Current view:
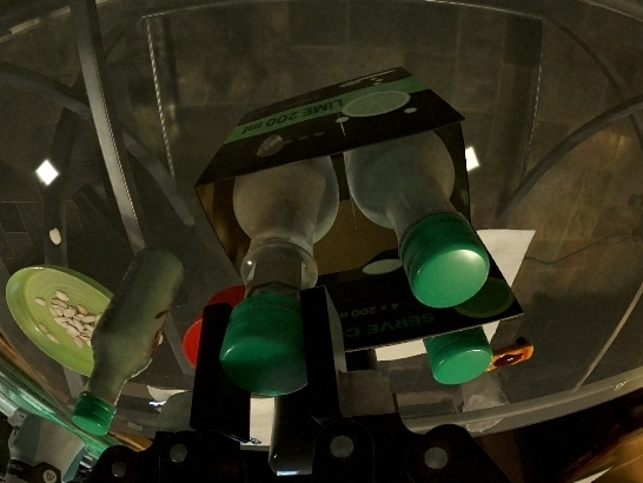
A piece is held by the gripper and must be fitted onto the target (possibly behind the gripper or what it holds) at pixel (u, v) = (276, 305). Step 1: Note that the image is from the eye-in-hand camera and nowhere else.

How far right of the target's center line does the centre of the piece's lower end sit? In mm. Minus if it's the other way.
-0.4
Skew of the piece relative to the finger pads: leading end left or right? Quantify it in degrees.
0°
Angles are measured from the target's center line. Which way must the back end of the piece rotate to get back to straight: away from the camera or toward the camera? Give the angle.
Away from the camera, 4°
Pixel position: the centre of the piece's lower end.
(272, 326)
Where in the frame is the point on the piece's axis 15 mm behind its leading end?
(267, 365)
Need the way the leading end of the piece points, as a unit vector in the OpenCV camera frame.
[0.09, -0.47, 0.88]
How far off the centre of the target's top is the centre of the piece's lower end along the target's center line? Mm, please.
8.5 mm
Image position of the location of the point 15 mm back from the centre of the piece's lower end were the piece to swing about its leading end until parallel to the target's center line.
(268, 368)
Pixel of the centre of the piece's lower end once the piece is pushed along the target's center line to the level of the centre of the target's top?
(274, 305)
